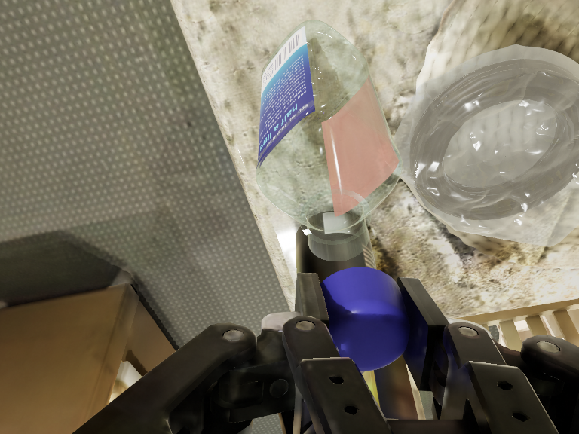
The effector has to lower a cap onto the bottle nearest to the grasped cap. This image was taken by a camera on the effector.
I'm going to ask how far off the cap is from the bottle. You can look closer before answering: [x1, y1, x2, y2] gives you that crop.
[260, 110, 510, 360]
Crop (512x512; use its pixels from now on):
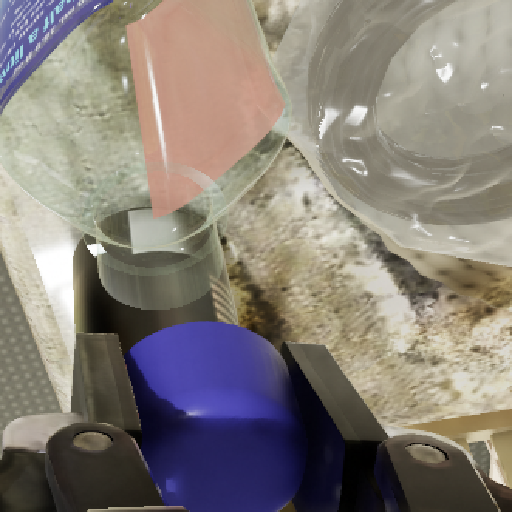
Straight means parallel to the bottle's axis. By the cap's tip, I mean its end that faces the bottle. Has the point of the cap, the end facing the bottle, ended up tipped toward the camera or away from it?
Away from it
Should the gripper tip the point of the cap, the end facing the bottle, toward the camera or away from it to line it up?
Toward the camera
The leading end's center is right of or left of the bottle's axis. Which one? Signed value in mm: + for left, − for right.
-3.3
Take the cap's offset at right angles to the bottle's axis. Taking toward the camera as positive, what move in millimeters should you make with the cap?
-5.9 mm
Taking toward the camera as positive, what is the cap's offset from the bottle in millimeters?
5.9 mm
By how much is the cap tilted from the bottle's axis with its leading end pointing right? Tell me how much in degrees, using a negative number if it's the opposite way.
-1
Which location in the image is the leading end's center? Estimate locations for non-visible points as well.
(197, 392)
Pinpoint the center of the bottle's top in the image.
(160, 267)
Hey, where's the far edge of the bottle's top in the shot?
(167, 310)
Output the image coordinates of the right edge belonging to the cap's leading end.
(289, 378)
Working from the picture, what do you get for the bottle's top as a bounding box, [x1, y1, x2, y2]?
[98, 220, 223, 310]
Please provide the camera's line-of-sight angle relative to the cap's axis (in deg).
43 degrees
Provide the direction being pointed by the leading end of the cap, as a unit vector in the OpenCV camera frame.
[-0.01, -0.53, 0.85]
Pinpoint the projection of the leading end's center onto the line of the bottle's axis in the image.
(182, 415)
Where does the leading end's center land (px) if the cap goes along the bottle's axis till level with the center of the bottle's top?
(173, 244)
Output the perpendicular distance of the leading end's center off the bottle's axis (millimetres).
6.8 mm
